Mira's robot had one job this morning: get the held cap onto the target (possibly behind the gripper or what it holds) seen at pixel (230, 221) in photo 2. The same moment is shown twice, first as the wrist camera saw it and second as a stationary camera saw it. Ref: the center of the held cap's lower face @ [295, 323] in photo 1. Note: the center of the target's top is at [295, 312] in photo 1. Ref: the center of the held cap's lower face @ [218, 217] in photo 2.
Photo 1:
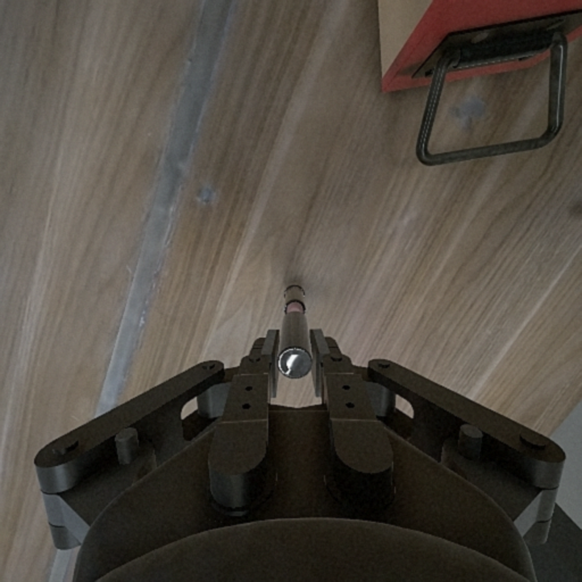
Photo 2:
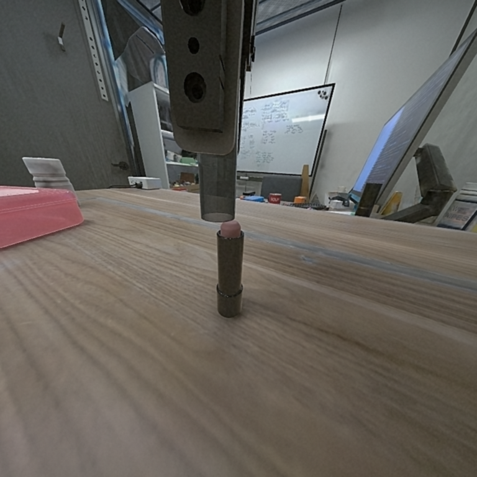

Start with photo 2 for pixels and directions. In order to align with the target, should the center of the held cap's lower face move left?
No

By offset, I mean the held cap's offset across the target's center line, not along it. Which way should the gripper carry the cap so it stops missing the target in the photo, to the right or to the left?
It should carry it to the right.

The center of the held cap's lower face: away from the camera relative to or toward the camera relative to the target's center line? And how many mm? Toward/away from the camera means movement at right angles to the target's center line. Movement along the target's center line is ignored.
1.2 mm away
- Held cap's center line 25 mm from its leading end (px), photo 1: [295, 337]
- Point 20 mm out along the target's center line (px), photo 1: [295, 323]
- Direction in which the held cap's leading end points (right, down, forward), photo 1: [0.02, -0.24, 0.97]
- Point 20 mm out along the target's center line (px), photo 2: [231, 183]
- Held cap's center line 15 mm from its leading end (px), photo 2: [217, 188]
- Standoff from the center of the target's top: 2.2 mm
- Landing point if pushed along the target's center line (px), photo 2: [218, 220]
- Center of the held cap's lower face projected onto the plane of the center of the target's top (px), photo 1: [295, 322]
